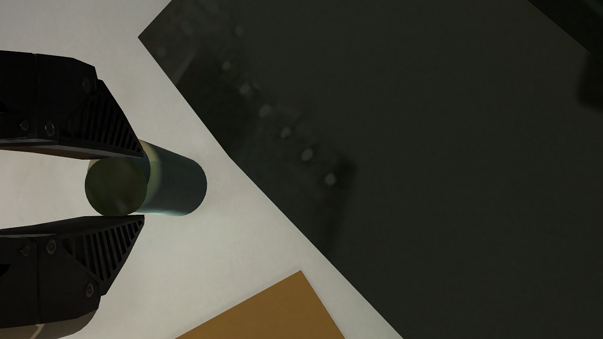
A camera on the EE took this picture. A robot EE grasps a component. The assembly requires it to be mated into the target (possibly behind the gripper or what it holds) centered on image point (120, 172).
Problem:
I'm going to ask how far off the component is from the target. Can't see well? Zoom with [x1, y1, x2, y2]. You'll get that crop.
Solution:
[60, 130, 240, 310]
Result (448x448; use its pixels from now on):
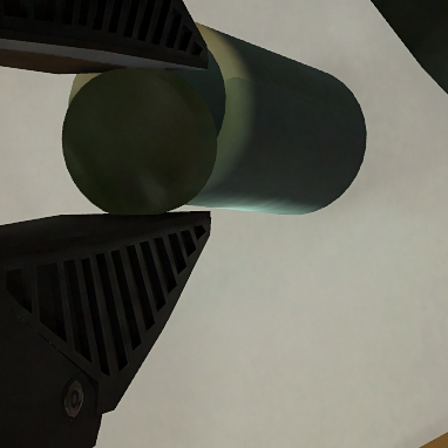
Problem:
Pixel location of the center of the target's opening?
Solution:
(150, 105)
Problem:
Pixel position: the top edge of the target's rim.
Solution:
(170, 26)
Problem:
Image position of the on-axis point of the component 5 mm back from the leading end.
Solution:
(134, 143)
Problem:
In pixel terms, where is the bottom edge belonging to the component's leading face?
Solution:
(141, 210)
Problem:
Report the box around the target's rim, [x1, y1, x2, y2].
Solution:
[77, 25, 226, 187]
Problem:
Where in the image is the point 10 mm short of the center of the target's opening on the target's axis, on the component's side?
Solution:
(120, 98)
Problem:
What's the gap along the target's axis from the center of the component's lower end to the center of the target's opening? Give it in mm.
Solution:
24.7 mm
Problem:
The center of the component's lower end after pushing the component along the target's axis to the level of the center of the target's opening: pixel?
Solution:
(222, 153)
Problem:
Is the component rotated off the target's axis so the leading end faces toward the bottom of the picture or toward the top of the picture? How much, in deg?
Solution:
Up, 13.1°
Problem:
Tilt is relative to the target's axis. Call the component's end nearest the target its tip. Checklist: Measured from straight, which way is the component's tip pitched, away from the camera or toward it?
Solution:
The tip is pitched 3.1° away from the camera.
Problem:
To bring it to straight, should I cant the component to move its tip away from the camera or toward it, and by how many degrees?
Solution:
Tip toward the camera, 3.1°
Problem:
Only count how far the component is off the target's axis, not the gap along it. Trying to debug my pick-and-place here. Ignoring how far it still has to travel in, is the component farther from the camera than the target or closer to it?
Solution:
Closer
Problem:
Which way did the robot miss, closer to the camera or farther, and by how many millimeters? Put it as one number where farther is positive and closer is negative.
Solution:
-18.1 mm
